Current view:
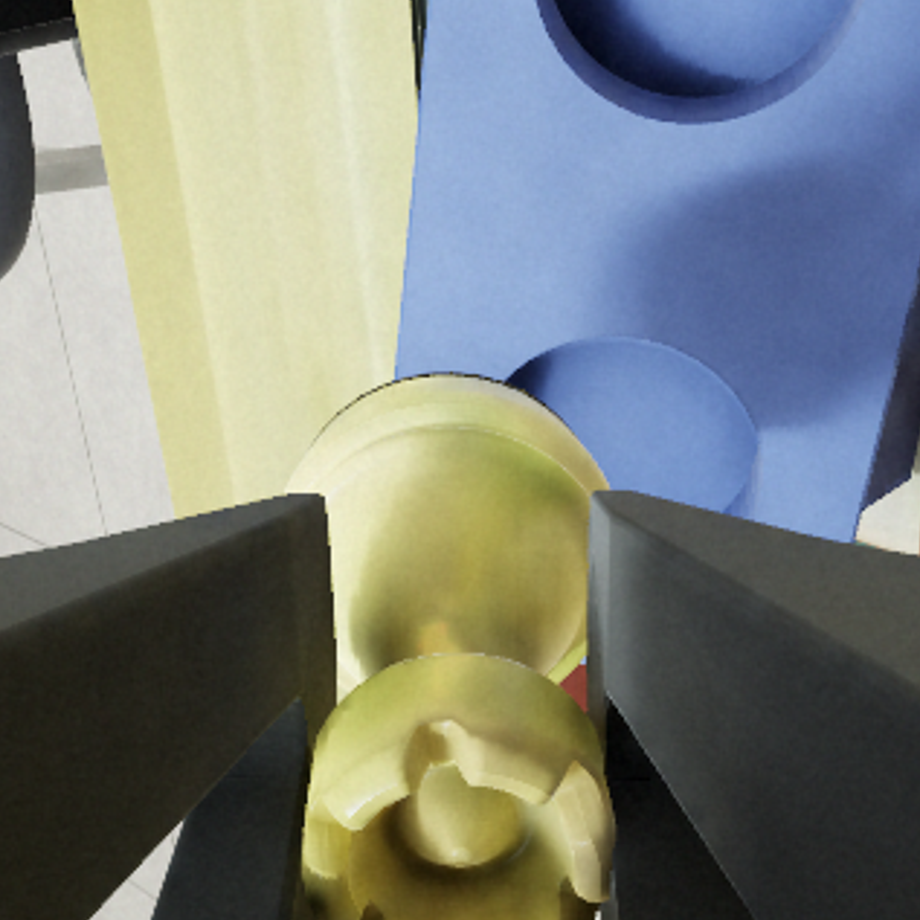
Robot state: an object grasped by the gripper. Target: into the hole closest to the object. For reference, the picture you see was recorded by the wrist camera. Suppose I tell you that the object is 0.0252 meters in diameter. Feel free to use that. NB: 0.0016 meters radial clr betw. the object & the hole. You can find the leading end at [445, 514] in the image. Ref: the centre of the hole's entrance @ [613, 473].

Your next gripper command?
Tilt the object's back end 10.1° left, pivoting on its leading end. Shift the object 13.1 mm right and 9.9 mm farther from the camera. Then guide it straight in.

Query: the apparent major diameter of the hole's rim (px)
293 px

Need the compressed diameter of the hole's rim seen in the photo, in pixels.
262 px

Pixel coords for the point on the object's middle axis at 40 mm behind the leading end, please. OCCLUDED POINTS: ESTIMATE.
[460, 854]

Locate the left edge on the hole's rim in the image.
[472, 439]

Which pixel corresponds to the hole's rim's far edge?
[580, 595]

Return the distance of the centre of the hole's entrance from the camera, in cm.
15.6 cm

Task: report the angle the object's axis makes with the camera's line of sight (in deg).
26.7°

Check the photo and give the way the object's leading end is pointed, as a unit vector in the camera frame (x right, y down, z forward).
[0.02, -0.43, 0.90]

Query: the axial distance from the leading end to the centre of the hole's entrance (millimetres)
35.9 mm

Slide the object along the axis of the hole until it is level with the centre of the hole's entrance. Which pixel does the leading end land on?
[504, 350]

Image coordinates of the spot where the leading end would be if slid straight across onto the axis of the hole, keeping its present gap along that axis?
[584, 664]

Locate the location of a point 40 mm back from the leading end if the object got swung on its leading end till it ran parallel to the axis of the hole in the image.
[326, 844]
